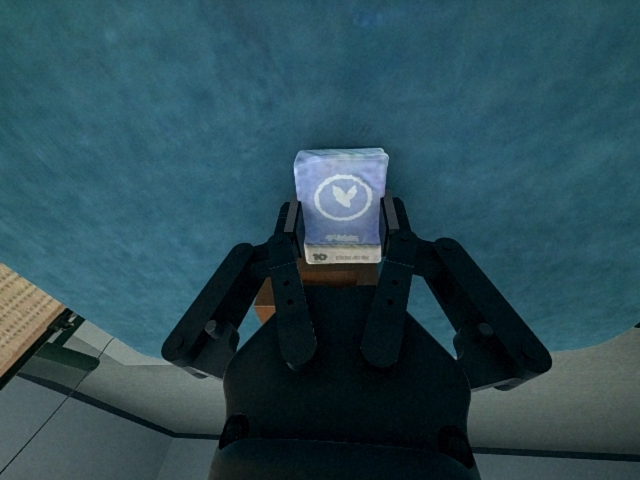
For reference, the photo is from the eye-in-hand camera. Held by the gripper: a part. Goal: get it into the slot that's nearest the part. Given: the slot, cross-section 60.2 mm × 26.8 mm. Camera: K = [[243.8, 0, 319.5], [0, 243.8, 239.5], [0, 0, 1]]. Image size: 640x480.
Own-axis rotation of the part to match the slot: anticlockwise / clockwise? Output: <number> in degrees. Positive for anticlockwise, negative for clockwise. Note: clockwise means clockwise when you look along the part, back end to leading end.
0

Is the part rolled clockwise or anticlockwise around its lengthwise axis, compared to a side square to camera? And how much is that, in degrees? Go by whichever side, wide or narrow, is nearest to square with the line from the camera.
1° clockwise

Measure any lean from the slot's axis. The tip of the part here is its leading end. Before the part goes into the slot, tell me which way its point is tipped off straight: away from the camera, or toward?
Toward

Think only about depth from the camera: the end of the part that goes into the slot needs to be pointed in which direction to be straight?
Away from the camera

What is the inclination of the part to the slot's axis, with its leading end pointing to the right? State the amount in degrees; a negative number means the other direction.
-2

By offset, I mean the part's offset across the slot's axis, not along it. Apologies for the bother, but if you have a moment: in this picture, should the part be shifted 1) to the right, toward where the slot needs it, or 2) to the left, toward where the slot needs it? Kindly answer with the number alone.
2

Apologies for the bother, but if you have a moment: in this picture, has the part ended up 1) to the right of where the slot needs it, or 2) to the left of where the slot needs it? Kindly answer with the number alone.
1

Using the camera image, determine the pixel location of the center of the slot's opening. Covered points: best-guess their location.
(321, 283)

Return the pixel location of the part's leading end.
(342, 255)

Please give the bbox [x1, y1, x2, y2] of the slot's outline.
[285, 271, 357, 297]

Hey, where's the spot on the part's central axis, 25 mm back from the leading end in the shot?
(341, 227)

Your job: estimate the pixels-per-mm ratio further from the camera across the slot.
1.0

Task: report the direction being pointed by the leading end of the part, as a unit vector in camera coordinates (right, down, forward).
[0.07, 0.83, 0.55]

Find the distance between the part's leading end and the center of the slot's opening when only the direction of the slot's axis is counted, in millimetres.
29.1

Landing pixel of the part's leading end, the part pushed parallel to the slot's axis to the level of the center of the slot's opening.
(343, 280)

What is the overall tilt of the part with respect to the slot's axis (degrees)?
8
